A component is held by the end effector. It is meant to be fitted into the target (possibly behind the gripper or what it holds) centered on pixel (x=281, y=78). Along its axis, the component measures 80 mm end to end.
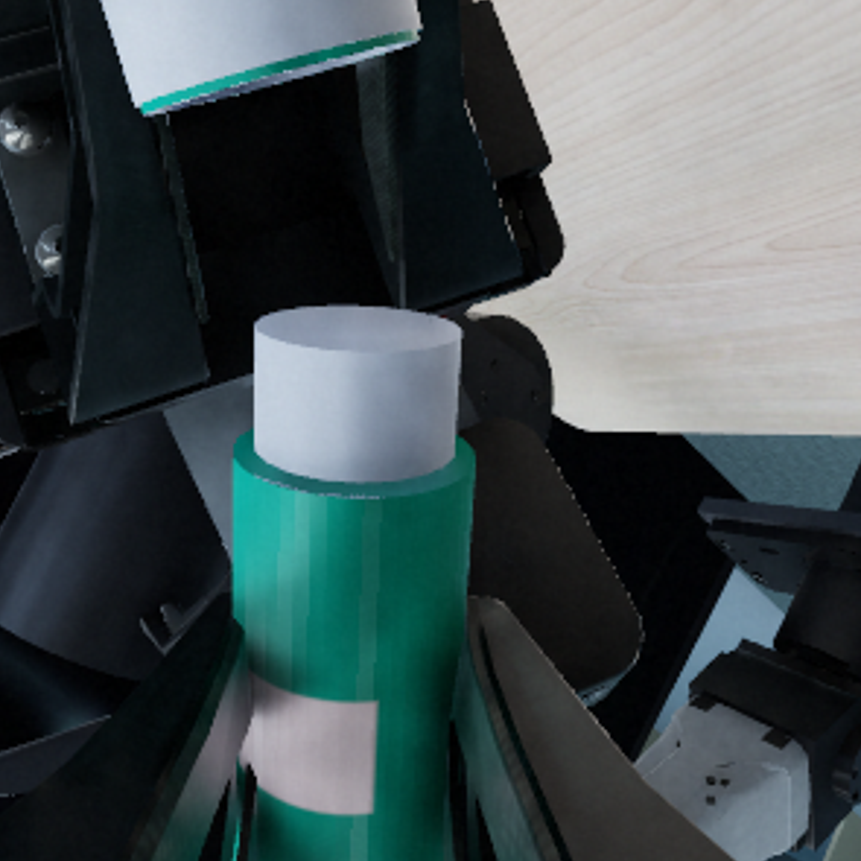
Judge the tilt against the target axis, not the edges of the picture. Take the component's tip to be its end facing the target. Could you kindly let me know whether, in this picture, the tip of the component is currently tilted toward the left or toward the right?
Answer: The tip is tilted toward the right.
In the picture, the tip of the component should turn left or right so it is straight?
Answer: left
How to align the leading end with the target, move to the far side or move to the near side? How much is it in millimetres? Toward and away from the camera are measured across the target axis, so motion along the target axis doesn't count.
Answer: Unclear from this view: somewhere between 25.0 mm to the near side and 5.0 mm to the far side. A closer look or another angle would help.
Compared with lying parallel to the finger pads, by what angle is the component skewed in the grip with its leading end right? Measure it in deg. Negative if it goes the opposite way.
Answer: +1
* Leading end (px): (358, 326)
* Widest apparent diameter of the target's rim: 254 px
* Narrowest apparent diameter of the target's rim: 9 px
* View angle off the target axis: 88°
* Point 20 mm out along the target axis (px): (341, 300)
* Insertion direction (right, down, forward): [-0.25, -0.93, -0.25]
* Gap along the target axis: 23.9 mm
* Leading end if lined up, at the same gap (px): (352, 340)
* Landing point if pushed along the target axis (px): (291, 77)
